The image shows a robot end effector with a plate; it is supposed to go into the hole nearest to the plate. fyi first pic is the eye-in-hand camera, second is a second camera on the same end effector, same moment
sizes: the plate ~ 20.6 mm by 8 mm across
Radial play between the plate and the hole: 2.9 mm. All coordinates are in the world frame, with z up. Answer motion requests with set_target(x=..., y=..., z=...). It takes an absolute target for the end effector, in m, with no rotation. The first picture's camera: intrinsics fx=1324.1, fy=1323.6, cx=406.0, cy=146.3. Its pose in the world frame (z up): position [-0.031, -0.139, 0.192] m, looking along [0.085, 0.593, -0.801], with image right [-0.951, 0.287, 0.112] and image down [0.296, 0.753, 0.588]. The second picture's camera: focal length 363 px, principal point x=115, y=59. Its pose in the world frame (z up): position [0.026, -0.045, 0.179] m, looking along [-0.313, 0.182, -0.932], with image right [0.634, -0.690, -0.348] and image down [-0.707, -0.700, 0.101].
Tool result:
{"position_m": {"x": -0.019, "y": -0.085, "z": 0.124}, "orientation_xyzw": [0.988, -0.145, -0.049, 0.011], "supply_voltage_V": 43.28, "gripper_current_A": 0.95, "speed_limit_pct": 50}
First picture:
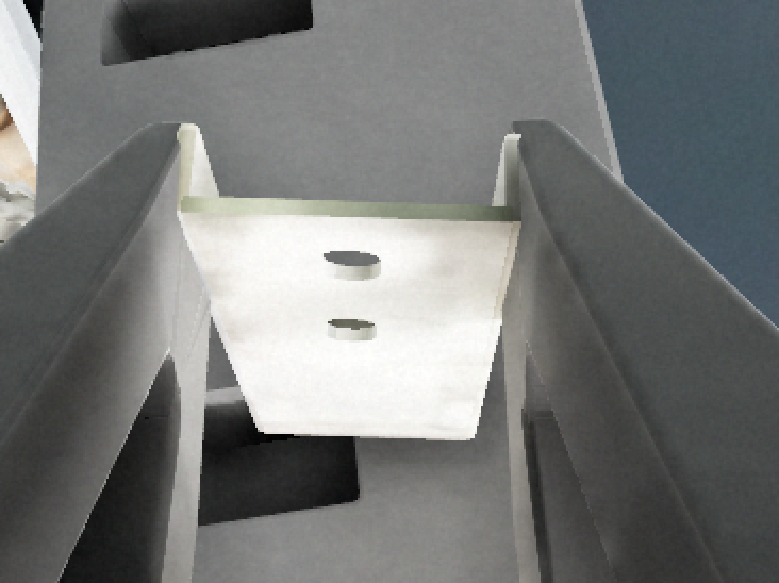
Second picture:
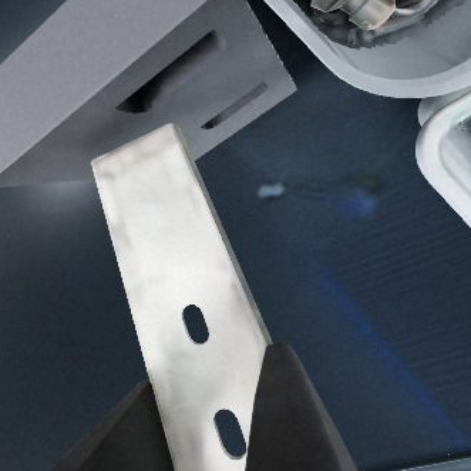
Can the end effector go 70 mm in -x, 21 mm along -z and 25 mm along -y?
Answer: set_target(x=-0.089, y=-0.110, z=0.103)
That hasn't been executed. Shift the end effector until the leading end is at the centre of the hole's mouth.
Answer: set_target(x=-0.003, y=-0.080, z=0.121)
